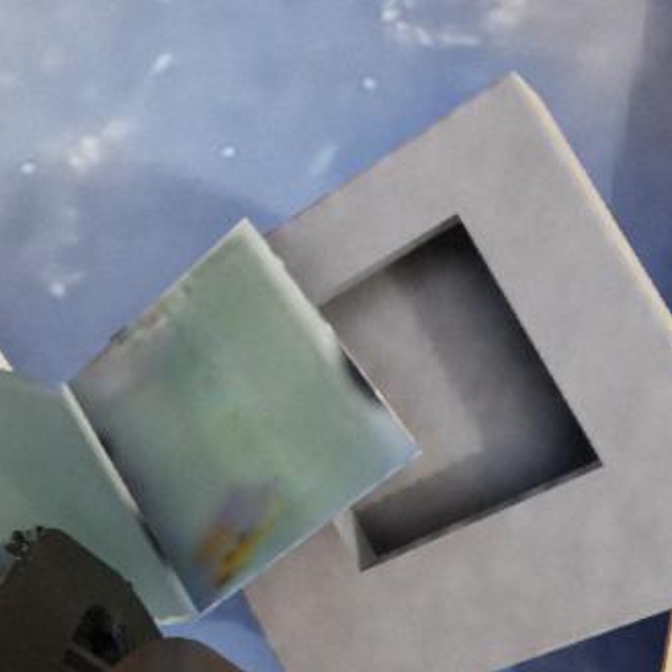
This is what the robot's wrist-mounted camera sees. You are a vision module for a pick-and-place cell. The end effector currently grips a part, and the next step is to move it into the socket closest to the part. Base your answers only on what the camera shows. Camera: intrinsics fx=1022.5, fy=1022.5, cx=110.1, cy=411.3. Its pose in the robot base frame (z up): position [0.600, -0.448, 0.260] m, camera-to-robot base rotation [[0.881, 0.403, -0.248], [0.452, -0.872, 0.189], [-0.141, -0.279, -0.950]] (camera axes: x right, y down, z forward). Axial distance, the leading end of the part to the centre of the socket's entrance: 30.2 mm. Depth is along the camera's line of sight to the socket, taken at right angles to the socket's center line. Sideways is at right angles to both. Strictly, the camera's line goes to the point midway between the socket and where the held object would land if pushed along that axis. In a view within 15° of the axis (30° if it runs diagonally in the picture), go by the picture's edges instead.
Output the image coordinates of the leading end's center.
(223, 419)
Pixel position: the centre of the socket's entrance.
(406, 400)
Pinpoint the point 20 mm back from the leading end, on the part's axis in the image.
(155, 403)
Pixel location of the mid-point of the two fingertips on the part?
(71, 563)
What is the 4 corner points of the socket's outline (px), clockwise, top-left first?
(238, 345), (457, 213), (604, 465), (360, 572)
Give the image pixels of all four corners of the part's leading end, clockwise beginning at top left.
(65, 393), (251, 220), (423, 452), (195, 621)
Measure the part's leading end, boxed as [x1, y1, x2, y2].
[65, 220, 423, 621]
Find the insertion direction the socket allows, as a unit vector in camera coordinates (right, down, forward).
[0.50, -0.12, 0.86]
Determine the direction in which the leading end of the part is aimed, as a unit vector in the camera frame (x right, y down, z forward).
[0.56, 0.12, 0.82]
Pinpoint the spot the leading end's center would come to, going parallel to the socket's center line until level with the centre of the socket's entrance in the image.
(291, 397)
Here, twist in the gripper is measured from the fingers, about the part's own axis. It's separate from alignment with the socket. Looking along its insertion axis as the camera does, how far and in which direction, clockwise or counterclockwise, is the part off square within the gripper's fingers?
It's 2° clockwise off square in the fingers.
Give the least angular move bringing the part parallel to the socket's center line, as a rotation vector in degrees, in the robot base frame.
[10, 8, 7]
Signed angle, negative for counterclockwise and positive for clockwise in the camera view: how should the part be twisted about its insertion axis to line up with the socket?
11°
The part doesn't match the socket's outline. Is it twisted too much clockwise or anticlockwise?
anticlockwise
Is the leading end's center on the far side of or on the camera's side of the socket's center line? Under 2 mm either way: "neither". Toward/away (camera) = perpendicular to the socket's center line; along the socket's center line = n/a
Far side
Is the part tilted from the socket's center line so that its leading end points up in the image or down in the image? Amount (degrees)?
14° down
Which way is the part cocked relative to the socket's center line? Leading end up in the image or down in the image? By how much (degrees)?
14° down
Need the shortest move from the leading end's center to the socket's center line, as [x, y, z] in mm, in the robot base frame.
[18.3, 5.4, 6.9]
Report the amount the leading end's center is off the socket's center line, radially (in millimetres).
20.4
